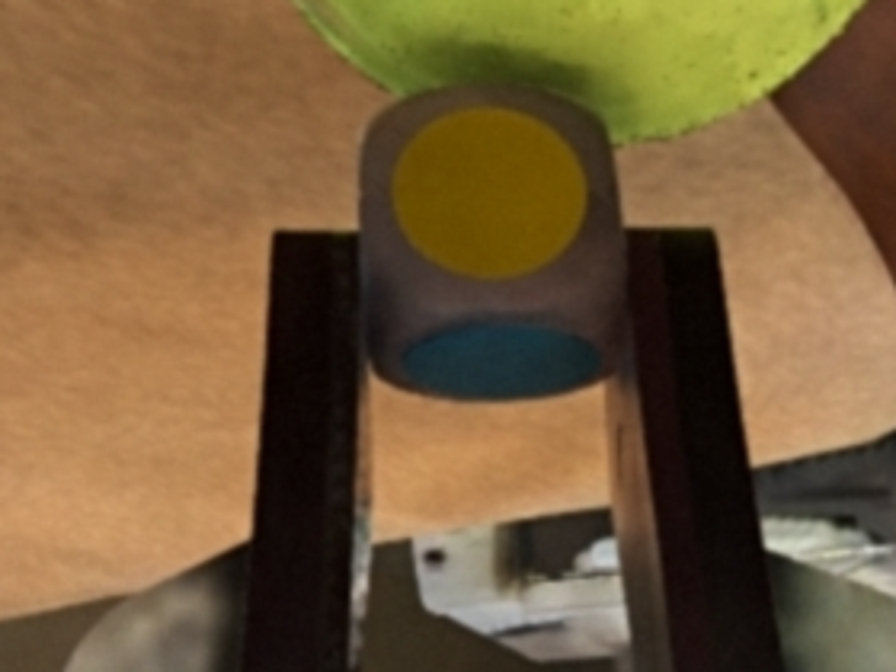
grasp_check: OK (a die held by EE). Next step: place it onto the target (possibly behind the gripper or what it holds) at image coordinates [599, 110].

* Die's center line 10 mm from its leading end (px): [487, 249]
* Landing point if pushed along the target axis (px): [481, 107]
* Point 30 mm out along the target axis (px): [632, 476]

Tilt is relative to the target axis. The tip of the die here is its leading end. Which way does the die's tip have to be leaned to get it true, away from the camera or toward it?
Toward

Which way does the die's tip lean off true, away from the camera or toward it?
Away

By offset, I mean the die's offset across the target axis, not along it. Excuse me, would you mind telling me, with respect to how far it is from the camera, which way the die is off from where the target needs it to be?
Too near the camera

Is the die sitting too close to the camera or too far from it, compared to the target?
Too close
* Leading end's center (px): [483, 136]
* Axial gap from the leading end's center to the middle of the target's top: 2.7 mm
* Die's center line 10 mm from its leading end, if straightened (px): [488, 251]
